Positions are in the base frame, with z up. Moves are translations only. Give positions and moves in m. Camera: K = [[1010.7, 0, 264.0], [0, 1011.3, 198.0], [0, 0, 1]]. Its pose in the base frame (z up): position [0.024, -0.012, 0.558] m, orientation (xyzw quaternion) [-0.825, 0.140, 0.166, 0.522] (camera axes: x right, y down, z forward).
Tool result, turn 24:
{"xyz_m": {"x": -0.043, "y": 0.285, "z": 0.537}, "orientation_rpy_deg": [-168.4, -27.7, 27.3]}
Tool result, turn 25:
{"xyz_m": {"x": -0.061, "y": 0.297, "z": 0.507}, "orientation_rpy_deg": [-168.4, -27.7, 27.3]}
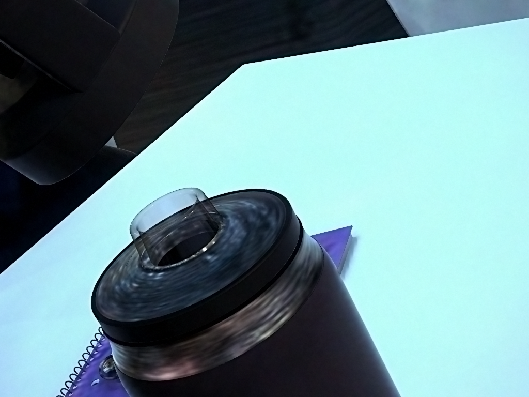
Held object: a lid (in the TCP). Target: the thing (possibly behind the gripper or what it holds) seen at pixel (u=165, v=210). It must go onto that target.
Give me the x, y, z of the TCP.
{"x": -0.061, "y": 0.297, "z": 0.507}

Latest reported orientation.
[-168.4, -27.7, 27.3]

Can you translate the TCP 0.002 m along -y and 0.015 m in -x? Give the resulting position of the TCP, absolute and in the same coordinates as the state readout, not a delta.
{"x": -0.076, "y": 0.295, "z": 0.507}

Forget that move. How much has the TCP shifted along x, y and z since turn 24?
{"x": -0.018, "y": 0.012, "z": -0.030}

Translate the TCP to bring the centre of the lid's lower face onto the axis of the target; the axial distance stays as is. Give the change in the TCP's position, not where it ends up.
{"x": -0.002, "y": -0.003, "z": 0.000}
